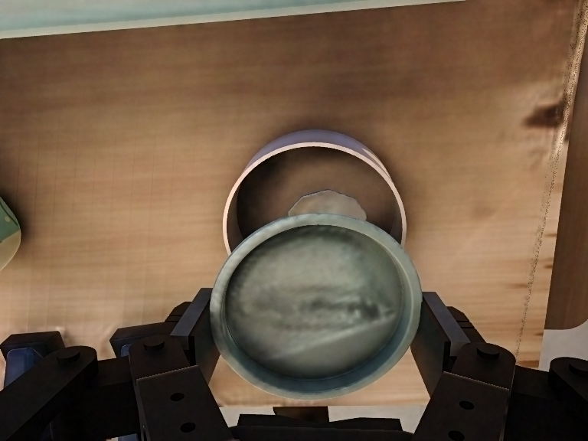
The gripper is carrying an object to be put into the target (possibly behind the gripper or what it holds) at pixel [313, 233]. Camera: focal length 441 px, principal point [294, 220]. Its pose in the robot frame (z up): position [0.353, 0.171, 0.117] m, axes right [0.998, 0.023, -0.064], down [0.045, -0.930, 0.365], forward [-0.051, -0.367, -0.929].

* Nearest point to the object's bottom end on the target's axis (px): [312, 250]
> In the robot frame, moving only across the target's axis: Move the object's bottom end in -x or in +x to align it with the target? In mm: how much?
-x, 1.4 mm
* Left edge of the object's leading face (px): [226, 302]
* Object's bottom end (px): [314, 301]
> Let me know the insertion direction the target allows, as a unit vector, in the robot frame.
[0.00, 0.00, -1.00]
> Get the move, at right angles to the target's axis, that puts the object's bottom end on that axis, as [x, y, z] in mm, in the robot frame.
[-1.4, 18.0, 0.0]
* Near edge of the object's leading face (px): [318, 218]
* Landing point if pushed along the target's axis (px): [315, 280]
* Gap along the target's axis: 13.8 mm
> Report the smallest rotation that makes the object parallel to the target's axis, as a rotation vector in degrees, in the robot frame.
[2, -7, 0]
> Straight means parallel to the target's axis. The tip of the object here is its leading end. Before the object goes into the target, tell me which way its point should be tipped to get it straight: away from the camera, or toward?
Toward
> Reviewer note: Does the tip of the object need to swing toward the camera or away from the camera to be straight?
The tip needs to swing 2° toward the camera.
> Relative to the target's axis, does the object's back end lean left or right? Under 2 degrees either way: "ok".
Right
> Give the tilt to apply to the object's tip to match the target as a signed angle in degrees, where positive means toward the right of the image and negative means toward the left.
+7°
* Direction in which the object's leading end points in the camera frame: [-0.07, -0.34, 0.94]
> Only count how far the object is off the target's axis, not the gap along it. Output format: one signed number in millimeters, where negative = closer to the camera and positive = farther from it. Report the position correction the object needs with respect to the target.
-18.0
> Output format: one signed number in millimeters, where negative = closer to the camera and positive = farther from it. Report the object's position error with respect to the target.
18.0
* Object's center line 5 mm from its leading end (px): [316, 309]
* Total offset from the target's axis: 18.1 mm
